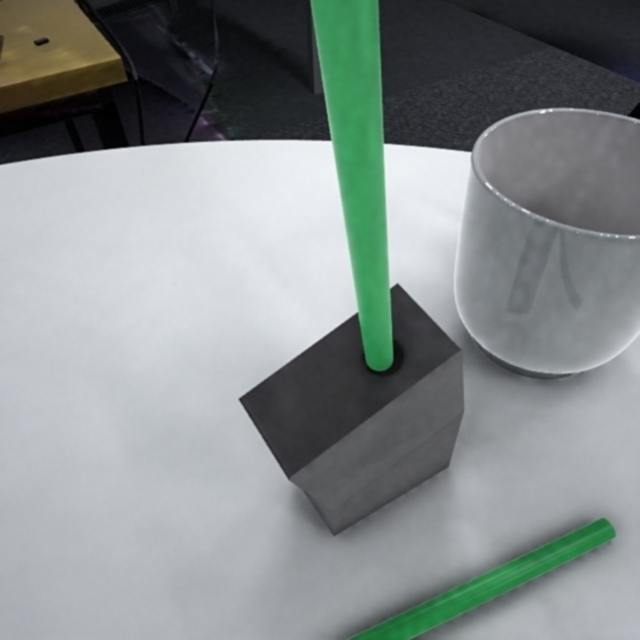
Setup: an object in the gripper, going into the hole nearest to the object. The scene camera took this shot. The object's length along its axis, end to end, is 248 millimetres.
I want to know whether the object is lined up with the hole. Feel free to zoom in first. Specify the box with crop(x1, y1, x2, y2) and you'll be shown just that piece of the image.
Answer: crop(330, 310, 430, 410)
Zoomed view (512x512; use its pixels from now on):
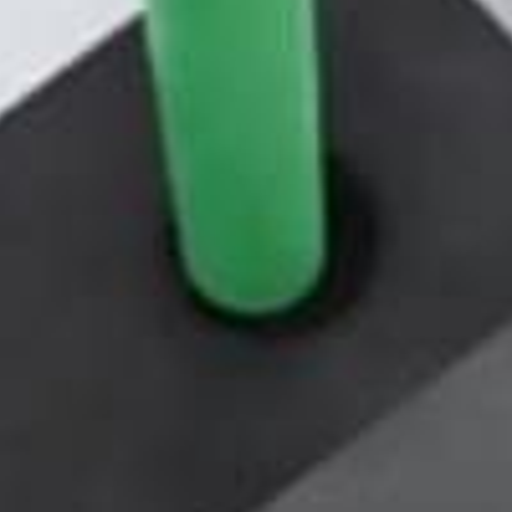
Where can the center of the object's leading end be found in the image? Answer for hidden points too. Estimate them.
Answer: (252, 246)
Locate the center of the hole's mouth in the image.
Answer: (272, 239)
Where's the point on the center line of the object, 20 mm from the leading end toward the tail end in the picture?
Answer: (237, 85)
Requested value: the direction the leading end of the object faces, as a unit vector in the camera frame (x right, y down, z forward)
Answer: [0.13, 0.45, 0.88]
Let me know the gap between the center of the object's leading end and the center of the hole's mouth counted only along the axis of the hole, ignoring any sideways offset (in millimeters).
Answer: 3.0 mm
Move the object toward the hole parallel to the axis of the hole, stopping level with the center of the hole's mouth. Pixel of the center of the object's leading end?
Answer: (260, 267)
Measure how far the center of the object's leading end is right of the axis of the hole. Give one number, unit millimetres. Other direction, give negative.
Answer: -1.2
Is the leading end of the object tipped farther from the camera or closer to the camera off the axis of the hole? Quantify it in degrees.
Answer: farther, 2°
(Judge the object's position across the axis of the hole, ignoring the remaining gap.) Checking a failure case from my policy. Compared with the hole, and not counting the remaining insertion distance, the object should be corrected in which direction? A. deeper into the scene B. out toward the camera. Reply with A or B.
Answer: A
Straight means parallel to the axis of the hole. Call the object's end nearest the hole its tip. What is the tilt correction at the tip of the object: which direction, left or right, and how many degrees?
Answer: Right, 6°
